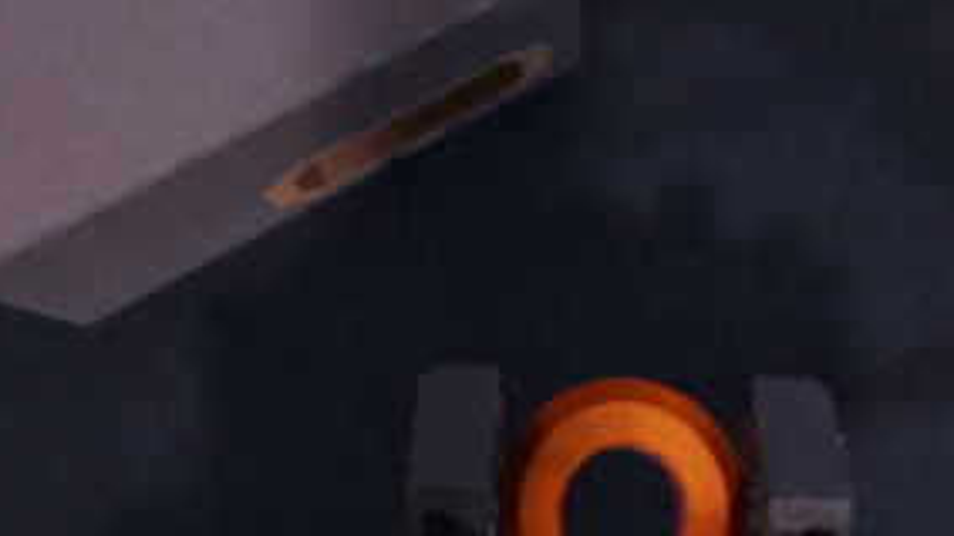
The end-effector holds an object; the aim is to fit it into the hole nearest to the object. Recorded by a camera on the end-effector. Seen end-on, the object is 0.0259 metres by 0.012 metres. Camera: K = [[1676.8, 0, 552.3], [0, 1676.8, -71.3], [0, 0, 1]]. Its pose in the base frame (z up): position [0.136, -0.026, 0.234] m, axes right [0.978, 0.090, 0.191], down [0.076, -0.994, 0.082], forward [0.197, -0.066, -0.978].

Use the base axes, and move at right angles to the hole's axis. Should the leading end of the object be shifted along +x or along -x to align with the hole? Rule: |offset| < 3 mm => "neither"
neither
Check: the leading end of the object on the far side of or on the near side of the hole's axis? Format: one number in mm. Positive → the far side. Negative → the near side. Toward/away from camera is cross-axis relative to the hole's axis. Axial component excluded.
2.5
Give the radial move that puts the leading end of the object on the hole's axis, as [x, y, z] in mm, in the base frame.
[-1.3, 0.4, 2.3]
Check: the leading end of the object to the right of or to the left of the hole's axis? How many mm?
0.9 mm right
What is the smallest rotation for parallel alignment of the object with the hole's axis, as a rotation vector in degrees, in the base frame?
[0, 0, 0]
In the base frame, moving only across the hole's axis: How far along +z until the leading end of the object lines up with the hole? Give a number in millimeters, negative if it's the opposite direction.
2.3
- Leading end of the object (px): (561, 395)
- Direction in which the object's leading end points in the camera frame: [-0.47, -0.84, 0.27]
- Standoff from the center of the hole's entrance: 32.7 mm
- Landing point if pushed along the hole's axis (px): (421, 127)
